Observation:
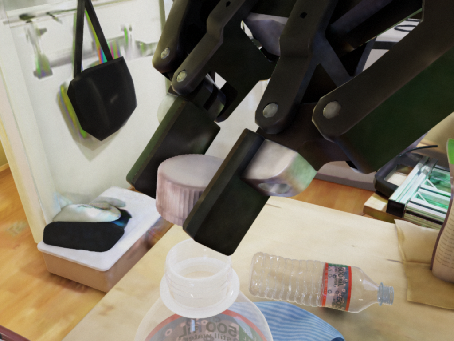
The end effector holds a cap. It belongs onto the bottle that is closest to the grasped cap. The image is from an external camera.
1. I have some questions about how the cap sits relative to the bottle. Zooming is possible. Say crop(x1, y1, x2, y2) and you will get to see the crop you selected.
crop(120, 151, 310, 341)
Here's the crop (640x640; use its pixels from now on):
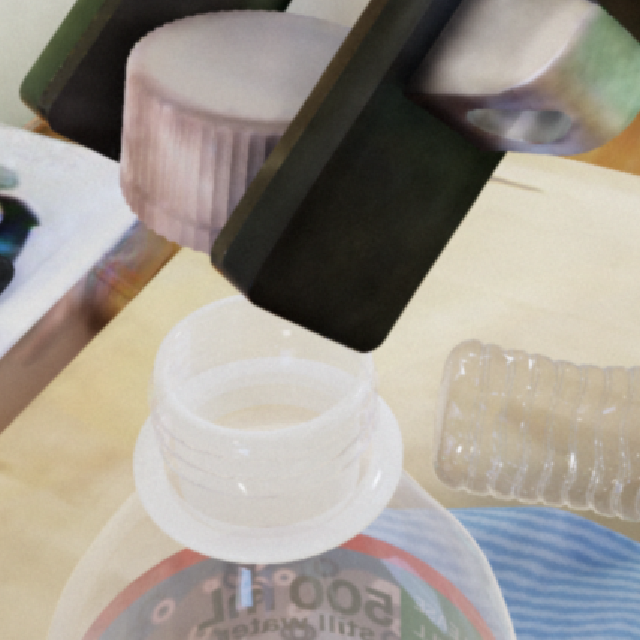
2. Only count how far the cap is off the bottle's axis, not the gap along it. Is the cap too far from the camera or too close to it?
Too far from the camera, by 3.8 mm.
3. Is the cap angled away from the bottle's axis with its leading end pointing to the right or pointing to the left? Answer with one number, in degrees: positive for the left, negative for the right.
7
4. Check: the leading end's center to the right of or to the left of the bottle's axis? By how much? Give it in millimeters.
Right, 1.1 mm
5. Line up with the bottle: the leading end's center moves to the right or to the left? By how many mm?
Left, 1.1 mm
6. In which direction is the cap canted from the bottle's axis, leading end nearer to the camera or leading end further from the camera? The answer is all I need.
Nearer
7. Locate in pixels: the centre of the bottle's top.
(262, 360)
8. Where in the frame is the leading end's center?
(260, 186)
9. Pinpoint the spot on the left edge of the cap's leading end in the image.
(118, 181)
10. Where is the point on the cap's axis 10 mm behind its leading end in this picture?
(267, 104)
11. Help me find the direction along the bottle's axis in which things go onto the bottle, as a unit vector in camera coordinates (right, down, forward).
[0.02, 0.87, 0.50]
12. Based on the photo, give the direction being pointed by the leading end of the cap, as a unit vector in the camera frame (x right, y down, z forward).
[-0.10, 0.90, 0.43]
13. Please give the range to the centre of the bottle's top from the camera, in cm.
15.8 cm
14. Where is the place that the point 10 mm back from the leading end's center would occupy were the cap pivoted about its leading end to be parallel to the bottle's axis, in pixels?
(255, 107)
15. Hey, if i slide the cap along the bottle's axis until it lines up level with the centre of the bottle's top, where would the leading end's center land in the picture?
(271, 337)
